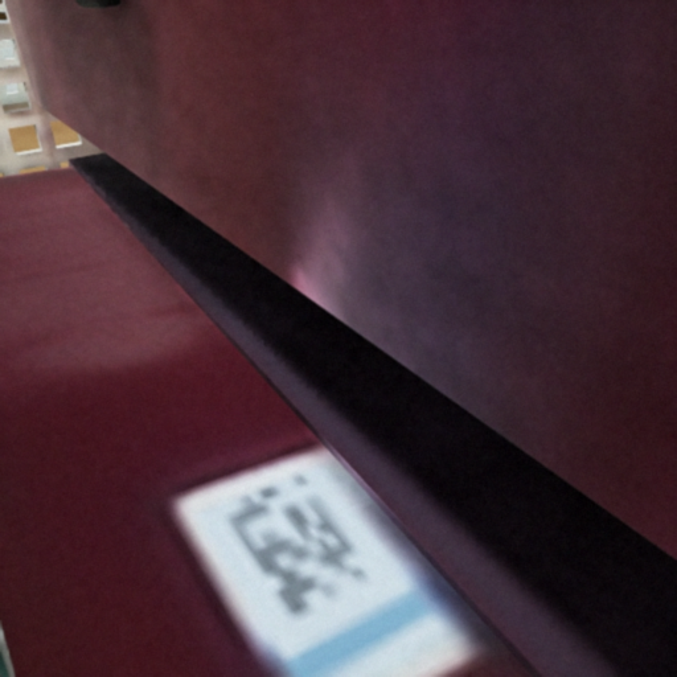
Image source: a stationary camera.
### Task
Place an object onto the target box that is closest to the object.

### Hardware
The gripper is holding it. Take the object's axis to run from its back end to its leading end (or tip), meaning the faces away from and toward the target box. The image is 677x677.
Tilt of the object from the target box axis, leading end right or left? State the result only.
right
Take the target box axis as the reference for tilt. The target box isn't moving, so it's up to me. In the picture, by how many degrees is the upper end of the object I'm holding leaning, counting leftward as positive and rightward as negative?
7°
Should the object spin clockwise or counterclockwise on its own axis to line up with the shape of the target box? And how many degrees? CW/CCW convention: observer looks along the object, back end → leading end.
1° clockwise
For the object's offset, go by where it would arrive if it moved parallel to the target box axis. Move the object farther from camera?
No
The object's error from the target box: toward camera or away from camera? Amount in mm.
Away from camera, 1.0 mm.
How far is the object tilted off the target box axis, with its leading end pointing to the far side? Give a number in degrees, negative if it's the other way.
0
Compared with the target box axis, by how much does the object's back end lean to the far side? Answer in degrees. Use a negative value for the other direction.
0
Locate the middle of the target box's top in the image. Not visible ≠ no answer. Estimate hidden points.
(336, 272)
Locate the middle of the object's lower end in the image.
(306, 152)
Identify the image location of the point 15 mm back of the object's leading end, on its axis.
(294, 65)
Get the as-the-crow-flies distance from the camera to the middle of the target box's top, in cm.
14.7 cm
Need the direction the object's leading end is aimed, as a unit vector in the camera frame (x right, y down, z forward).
[0.12, 0.85, 0.51]
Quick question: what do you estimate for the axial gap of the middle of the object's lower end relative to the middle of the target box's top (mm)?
23.5
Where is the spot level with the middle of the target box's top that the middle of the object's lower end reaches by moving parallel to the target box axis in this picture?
(308, 270)
